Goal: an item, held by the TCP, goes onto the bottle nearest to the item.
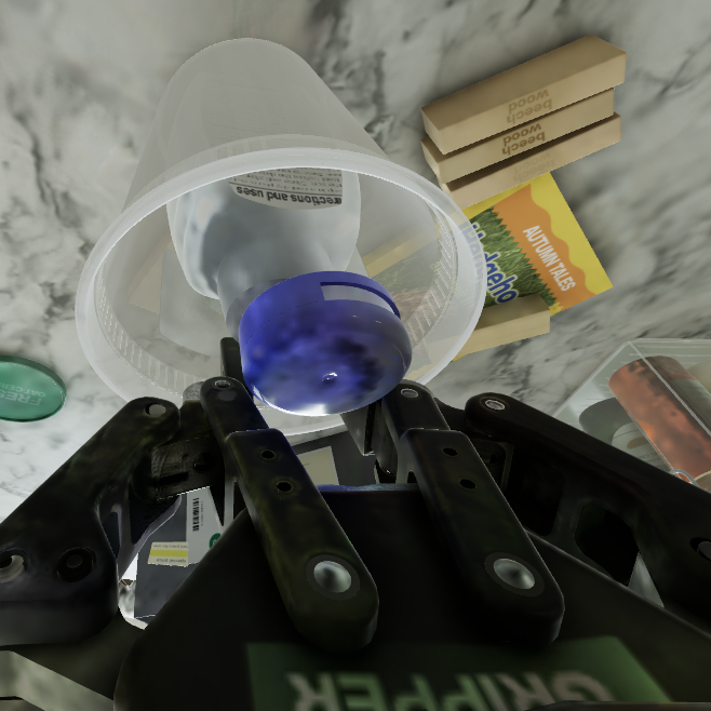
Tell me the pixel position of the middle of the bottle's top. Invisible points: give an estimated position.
(281, 318)
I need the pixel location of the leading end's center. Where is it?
(316, 327)
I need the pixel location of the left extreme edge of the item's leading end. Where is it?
(240, 342)
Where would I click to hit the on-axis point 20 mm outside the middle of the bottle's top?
(292, 379)
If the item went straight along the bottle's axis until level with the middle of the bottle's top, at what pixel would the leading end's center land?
(310, 306)
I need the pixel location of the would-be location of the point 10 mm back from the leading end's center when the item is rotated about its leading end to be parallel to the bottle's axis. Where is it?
(324, 358)
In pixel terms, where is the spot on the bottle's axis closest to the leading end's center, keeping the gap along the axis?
(285, 340)
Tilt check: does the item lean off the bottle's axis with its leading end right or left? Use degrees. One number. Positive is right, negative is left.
0
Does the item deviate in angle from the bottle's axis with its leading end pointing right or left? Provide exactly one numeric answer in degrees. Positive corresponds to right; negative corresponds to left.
0
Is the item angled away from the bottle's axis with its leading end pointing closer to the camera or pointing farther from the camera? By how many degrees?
1° closer
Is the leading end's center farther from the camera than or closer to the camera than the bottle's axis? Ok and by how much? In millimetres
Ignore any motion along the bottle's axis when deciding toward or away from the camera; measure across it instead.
2.8 mm closer
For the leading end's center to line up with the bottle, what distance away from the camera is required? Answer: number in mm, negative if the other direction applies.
2.8
